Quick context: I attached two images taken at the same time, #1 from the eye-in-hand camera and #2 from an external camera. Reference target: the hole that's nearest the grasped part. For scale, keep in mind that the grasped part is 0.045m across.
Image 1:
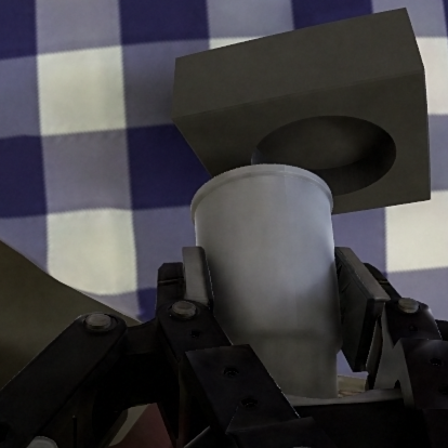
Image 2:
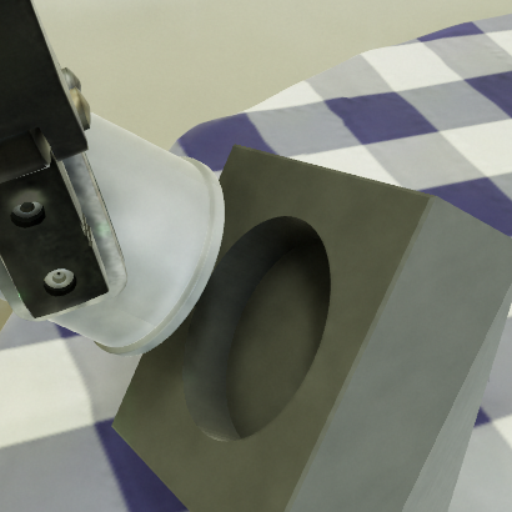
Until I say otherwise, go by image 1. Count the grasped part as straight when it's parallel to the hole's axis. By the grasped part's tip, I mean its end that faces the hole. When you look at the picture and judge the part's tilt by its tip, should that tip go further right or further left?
The tip should go further right.
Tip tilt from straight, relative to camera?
4.0° away from the camera.
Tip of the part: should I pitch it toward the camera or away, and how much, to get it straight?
Toward, 4.0°
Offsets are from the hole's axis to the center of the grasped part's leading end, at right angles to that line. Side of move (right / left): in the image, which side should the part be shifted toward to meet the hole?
Right
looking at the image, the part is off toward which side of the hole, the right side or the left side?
the left side
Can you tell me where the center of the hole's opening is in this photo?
(324, 160)
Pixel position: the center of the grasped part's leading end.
(261, 206)
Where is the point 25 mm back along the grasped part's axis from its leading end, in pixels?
(267, 278)
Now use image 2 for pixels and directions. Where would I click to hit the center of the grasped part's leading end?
(154, 258)
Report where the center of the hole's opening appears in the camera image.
(249, 326)
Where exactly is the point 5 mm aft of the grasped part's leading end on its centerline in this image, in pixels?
(136, 249)
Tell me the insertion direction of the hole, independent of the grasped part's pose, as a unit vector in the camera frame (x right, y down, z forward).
[0.79, 0.29, 0.53]
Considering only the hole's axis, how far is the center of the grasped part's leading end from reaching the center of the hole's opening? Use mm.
16 mm
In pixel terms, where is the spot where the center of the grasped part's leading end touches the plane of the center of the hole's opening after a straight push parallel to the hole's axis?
(214, 282)
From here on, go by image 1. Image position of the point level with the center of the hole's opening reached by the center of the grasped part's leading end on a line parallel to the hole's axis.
(260, 164)
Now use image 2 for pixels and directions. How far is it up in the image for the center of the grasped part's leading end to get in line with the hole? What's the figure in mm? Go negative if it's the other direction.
-6
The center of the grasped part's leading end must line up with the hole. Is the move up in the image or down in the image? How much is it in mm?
6 mm down
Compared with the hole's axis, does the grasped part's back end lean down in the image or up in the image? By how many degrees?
2.8 degrees up
